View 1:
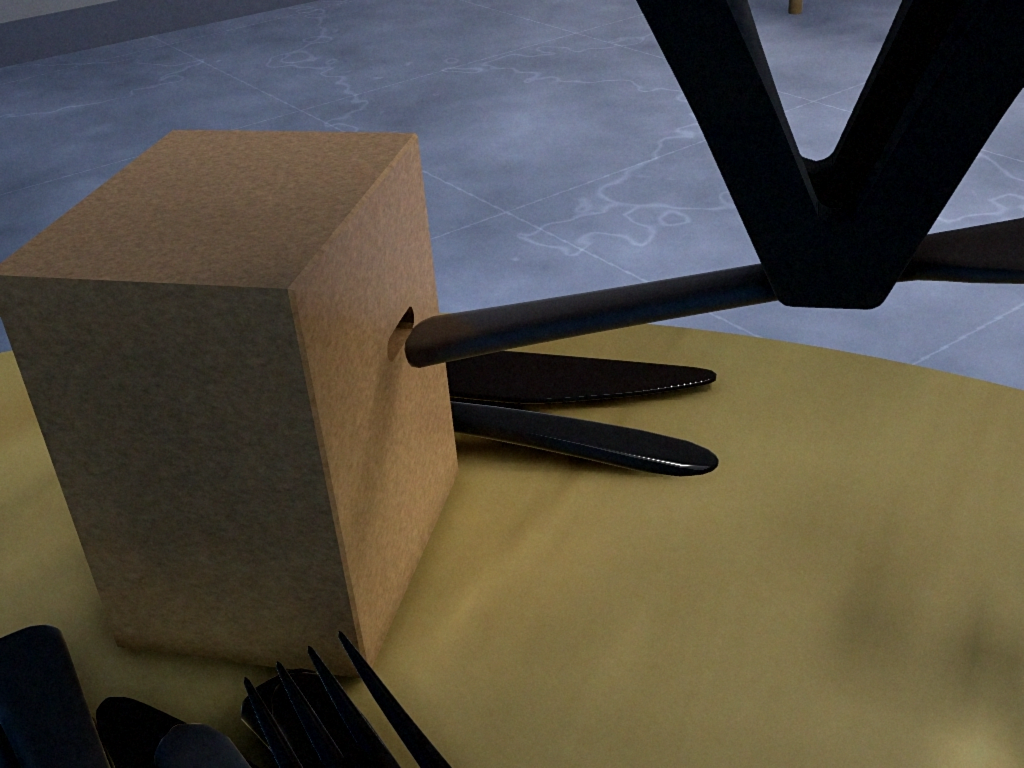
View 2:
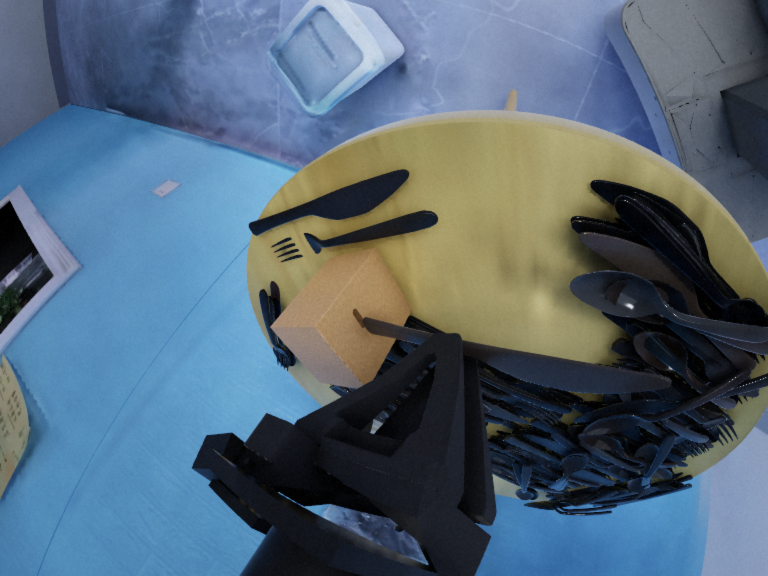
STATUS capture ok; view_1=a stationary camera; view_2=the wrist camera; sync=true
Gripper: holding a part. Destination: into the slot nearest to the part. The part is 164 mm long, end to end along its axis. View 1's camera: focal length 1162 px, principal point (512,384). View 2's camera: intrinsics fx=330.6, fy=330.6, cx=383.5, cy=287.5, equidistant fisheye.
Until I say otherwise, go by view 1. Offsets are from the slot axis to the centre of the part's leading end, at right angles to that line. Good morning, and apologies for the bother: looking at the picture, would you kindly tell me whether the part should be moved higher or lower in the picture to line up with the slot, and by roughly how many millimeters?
Higher, by 1.6 mm
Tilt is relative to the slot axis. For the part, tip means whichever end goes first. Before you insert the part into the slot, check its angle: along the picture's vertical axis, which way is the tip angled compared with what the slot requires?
Down
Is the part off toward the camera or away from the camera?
toward the camera
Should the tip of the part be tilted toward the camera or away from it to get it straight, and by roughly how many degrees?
Toward the camera, 7.1°
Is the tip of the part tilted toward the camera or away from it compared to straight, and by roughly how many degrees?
Away from the camera, 7.1°
